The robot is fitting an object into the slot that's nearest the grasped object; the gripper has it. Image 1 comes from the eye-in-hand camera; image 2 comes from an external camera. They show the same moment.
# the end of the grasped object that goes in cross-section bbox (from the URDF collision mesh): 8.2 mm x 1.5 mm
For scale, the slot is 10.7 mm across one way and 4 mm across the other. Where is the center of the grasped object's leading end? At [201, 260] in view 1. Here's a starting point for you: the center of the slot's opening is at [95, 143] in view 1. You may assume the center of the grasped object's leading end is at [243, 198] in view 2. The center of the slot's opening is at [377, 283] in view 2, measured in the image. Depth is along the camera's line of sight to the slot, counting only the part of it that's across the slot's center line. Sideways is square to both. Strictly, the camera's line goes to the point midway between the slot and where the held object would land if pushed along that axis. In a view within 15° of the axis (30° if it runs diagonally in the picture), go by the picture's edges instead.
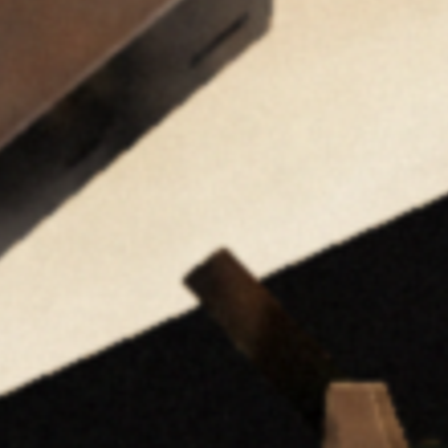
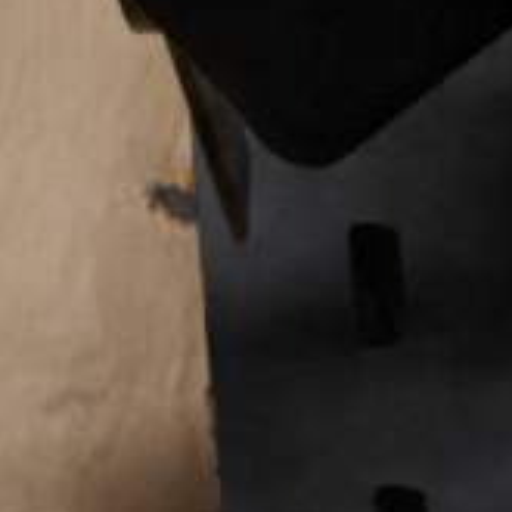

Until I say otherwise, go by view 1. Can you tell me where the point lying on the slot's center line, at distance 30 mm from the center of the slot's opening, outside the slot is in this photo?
[248, 311]
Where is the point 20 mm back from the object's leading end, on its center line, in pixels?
[302, 370]
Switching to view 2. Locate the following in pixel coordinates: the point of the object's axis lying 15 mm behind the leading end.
[214, 104]
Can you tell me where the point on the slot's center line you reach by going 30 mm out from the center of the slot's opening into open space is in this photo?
[307, 113]
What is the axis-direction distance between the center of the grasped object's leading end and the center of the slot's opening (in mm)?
19.9 mm
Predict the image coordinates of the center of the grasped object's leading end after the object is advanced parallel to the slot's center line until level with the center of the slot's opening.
[294, 305]
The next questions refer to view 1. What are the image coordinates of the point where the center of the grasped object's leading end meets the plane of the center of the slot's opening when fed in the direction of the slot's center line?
[103, 154]
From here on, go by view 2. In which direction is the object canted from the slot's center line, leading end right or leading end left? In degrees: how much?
Left, 4°
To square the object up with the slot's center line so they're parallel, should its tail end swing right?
No
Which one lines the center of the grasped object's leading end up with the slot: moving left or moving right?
Right
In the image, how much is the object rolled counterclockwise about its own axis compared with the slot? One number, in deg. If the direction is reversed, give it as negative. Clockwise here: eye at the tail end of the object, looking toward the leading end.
-6
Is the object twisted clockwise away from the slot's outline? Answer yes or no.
Yes
